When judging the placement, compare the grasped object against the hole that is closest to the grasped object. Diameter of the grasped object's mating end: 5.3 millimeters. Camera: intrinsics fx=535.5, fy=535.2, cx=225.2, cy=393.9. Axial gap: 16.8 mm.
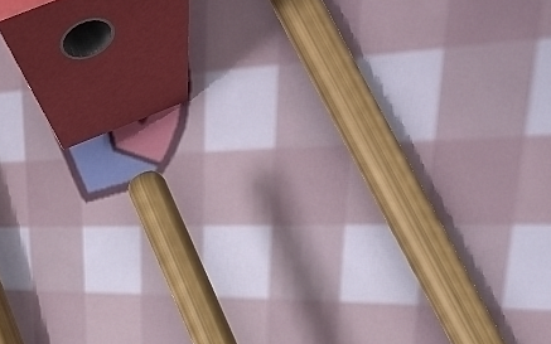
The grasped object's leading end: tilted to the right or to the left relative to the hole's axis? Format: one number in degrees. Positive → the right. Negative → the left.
-0.4

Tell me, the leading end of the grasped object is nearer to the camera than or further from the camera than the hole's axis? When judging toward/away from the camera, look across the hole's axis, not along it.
further

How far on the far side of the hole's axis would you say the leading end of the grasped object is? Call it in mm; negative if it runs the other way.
3

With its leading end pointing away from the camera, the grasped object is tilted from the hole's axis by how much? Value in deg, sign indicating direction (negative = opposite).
-0.7

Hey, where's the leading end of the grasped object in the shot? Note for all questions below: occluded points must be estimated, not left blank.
[143, 177]

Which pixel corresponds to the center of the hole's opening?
[87, 39]

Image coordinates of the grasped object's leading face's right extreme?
[161, 169]

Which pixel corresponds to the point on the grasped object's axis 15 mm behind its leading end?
[188, 283]

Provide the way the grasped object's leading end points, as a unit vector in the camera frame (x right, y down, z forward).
[-0.40, -0.91, -0.08]

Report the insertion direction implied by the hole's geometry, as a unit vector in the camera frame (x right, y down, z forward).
[-0.39, -0.92, -0.06]

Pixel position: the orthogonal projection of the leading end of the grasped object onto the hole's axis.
[142, 167]

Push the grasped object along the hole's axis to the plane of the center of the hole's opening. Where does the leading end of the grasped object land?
[91, 56]

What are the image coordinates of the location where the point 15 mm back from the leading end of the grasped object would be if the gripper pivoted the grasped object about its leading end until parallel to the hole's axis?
[188, 283]
